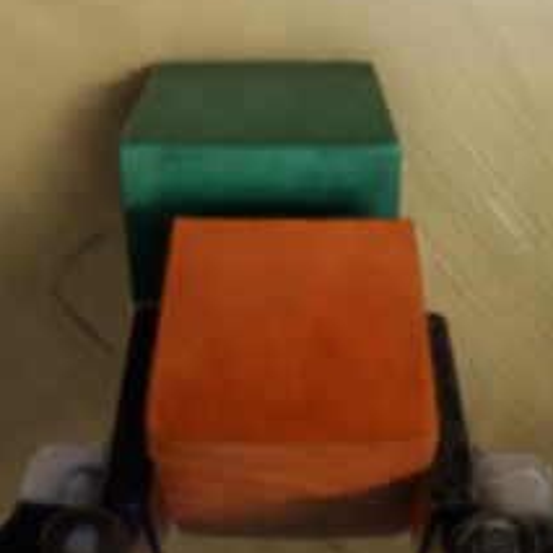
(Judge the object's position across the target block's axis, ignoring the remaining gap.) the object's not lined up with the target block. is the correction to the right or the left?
to the left
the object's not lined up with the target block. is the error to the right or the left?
to the right
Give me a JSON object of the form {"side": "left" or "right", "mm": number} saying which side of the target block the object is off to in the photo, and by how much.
{"side": "right", "mm": 5.9}
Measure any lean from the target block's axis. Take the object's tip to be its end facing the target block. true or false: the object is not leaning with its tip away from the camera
true
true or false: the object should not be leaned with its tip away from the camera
false
